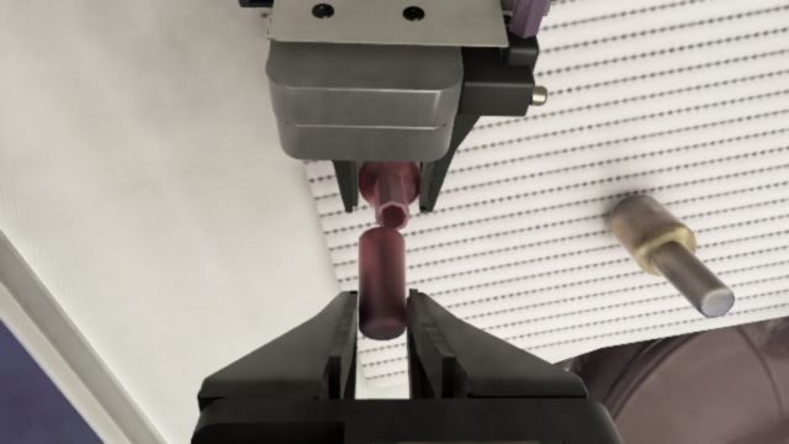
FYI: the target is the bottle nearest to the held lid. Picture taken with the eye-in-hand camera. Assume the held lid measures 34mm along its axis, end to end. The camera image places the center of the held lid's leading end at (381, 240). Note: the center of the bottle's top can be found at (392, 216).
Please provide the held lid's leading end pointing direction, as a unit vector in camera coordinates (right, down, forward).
[-0.02, -0.78, 0.63]

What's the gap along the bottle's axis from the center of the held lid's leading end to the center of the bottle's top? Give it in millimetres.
14.4 mm

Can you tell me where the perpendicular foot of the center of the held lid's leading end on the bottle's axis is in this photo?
(394, 234)

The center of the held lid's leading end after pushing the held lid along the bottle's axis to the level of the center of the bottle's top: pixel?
(380, 222)

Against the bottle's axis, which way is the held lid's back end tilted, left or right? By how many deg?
2° left

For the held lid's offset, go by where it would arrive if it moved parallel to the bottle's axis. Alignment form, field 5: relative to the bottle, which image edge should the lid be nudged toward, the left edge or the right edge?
Right edge

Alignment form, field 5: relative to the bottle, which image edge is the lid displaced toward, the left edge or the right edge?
Left edge

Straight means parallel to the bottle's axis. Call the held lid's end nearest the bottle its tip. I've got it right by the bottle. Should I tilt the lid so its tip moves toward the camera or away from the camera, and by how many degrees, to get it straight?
Tip away from the camera, 26°

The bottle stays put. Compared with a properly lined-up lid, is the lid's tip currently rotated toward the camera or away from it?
The tip is rotated 26° toward the camera.

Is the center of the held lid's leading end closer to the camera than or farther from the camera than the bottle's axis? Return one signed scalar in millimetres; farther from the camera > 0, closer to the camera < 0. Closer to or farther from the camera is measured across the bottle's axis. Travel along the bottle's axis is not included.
1.9

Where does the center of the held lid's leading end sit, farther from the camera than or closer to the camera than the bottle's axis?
farther
